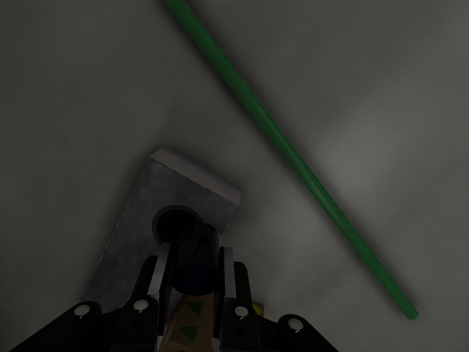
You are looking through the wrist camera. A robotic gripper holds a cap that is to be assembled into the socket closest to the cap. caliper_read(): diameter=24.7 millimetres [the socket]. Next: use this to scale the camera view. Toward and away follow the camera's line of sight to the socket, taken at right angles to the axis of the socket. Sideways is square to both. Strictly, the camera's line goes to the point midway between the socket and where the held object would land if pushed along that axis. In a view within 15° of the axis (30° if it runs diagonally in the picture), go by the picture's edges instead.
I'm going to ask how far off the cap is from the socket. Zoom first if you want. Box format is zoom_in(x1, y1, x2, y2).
zoom_in(120, 170, 280, 330)
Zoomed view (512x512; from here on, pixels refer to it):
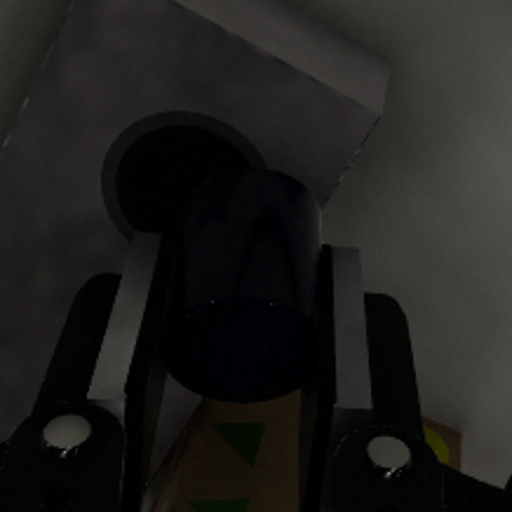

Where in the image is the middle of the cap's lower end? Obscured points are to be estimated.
(251, 217)

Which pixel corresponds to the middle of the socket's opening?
(187, 192)

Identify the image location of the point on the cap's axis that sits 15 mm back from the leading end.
(247, 290)

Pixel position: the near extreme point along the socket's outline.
(213, 132)

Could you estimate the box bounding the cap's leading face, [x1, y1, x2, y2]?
[181, 166, 321, 265]

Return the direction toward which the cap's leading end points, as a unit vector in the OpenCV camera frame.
[-0.05, -0.56, 0.83]

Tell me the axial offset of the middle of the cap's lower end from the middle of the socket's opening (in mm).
7 mm

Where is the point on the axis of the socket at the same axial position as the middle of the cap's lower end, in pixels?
(176, 211)

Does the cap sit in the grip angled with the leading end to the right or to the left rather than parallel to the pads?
Left

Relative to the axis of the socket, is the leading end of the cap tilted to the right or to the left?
Left

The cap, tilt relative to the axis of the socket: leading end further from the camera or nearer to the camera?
Nearer

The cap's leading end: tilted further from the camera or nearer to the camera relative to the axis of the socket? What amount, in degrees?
Nearer, 11.1 degrees

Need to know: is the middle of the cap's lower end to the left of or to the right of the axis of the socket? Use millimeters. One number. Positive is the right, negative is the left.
+11

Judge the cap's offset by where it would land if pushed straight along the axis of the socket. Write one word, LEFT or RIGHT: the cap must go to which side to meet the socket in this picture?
LEFT
